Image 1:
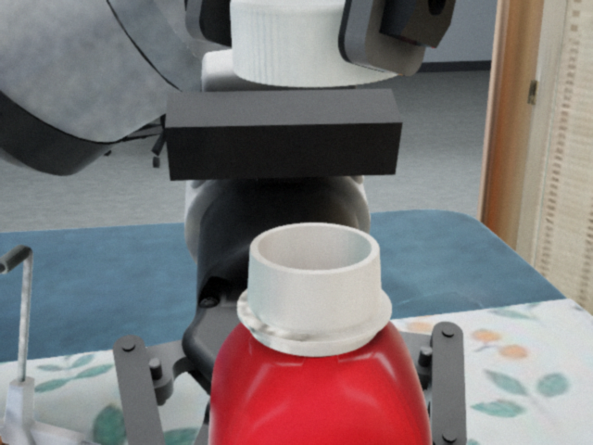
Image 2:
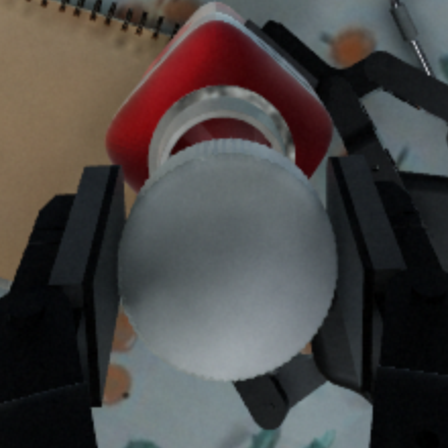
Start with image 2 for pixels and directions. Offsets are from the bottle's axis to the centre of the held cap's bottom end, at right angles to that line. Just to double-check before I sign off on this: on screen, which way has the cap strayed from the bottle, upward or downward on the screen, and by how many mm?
Downward, 2 mm

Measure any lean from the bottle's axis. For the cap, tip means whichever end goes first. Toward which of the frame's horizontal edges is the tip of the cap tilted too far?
Toward the bottom edge

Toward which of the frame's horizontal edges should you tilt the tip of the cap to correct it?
Toward the top edge
